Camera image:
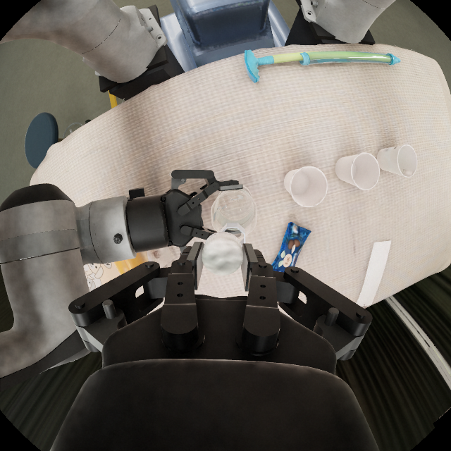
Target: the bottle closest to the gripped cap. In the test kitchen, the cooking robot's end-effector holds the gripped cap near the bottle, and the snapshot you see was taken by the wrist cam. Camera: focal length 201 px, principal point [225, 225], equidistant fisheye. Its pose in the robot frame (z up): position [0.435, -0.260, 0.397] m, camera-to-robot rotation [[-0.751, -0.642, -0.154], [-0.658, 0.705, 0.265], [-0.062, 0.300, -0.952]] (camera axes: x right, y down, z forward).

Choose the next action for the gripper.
Tilt the gripped cap's back end 3° to the left and 2° away from the viewer, pivoting on its leading end. Move the gripped cap 7.2 mm to the right. Then guide it straight on.
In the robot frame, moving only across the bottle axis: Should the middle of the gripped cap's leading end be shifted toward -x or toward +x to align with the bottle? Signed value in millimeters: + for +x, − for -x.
-5.8
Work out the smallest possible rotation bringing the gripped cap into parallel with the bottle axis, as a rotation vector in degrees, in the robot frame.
[-4, 1, 0]
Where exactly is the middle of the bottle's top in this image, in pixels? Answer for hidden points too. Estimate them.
[232, 239]
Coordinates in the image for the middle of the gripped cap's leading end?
[222, 249]
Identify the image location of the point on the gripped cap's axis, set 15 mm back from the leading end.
[222, 257]
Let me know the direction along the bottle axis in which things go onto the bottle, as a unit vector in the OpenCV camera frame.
[0.06, -0.30, 0.95]
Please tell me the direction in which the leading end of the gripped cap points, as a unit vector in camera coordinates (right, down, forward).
[0.00, -0.27, 0.96]
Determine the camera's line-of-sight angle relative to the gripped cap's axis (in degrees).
23°
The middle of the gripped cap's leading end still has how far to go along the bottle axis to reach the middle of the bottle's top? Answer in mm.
Can't tell exactly from this far: roughly 18 to 38 mm. A closer look would help.
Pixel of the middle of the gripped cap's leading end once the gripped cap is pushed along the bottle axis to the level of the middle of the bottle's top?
[224, 238]
